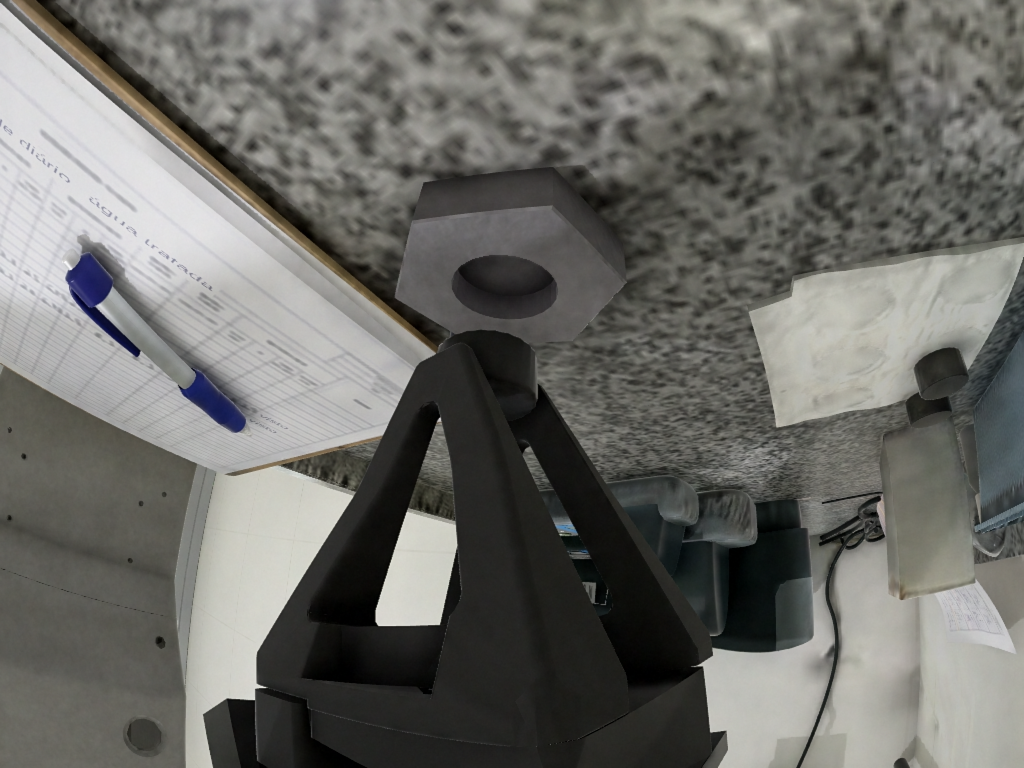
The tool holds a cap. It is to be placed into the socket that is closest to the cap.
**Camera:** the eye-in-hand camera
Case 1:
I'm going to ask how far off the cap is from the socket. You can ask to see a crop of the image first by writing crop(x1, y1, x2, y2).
crop(380, 200, 580, 400)
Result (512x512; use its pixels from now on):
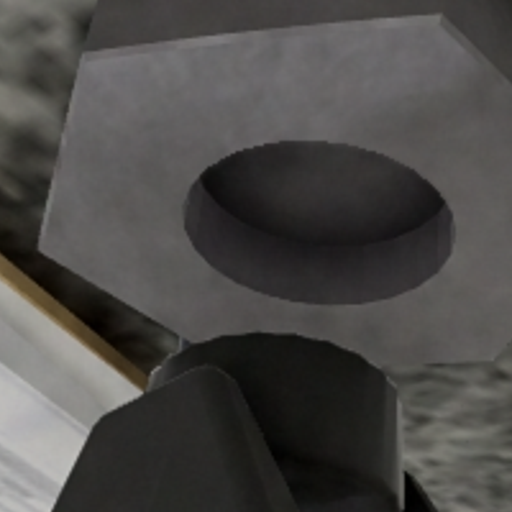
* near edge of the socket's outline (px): (329, 139)
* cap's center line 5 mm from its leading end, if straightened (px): (268, 446)

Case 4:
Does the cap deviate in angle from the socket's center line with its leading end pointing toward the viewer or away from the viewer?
away

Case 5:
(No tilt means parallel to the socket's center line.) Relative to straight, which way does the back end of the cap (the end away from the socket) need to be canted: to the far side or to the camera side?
Far side

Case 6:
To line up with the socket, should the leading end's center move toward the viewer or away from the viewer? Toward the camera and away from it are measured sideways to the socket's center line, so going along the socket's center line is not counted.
toward
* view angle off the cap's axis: 57.7°
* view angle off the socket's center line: 52.6°
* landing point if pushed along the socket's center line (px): (286, 273)

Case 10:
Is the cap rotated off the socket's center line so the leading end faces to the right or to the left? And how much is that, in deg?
2.6° left

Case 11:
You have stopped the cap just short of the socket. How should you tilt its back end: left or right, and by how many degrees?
Left, 2.6°
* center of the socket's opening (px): (318, 230)
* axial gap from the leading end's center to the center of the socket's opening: 15.2 mm
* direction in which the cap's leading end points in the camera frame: [0.02, -0.87, 0.48]

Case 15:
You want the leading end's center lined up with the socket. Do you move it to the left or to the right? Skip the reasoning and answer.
right

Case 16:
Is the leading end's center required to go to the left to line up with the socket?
no
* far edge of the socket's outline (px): (309, 305)
